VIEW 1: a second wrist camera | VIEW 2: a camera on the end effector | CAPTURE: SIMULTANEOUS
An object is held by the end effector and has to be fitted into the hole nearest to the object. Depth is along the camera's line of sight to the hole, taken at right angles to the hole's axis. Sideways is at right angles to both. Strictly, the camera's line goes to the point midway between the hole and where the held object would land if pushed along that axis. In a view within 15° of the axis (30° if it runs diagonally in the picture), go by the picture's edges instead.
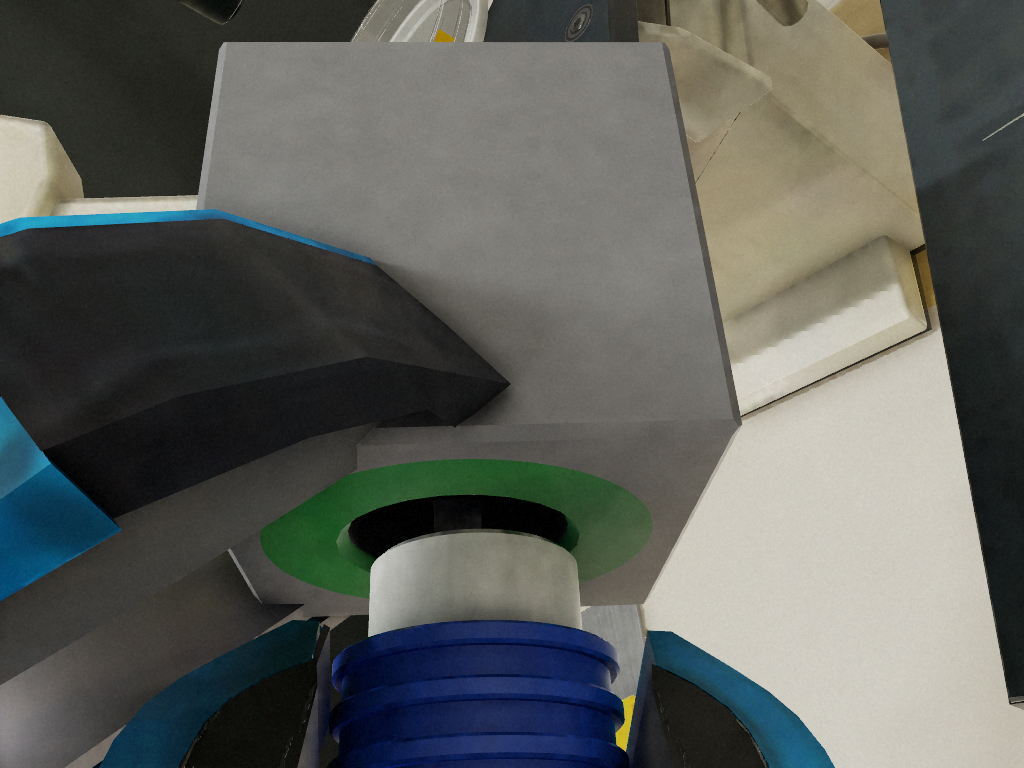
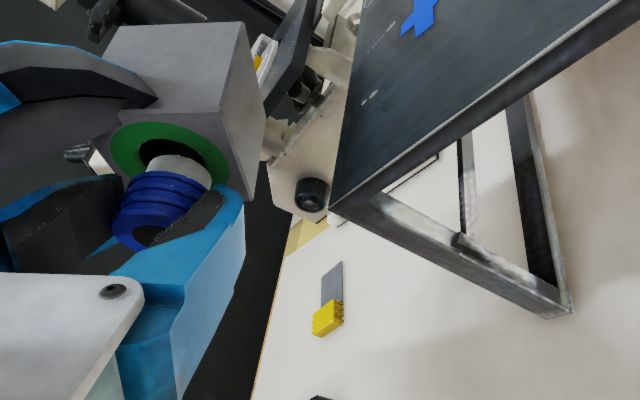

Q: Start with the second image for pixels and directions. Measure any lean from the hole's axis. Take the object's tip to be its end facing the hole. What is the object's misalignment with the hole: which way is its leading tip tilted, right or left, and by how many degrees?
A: Right, 1.7 degrees
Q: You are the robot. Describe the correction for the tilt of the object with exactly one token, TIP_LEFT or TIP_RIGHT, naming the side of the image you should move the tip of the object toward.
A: TIP_LEFT
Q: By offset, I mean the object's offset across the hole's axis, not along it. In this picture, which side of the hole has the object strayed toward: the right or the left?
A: It has strayed toward the right.
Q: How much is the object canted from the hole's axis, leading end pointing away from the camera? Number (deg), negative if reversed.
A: 0.2
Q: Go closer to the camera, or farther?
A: Closer.
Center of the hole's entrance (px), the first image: (457, 542)
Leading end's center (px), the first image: (474, 566)
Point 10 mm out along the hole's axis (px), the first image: (460, 607)
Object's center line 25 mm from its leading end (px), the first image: (477, 733)
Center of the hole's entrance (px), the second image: (171, 163)
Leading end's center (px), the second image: (180, 174)
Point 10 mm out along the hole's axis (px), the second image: (166, 179)
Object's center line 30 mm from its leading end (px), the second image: (164, 222)
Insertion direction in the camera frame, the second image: [0.02, -0.82, 0.58]
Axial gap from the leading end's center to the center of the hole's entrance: 1 mm
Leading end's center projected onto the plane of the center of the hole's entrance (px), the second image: (181, 172)
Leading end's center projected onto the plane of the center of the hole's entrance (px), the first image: (473, 558)
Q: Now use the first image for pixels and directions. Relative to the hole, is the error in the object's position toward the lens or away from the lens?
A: Away from the lens
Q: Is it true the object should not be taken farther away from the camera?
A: Yes
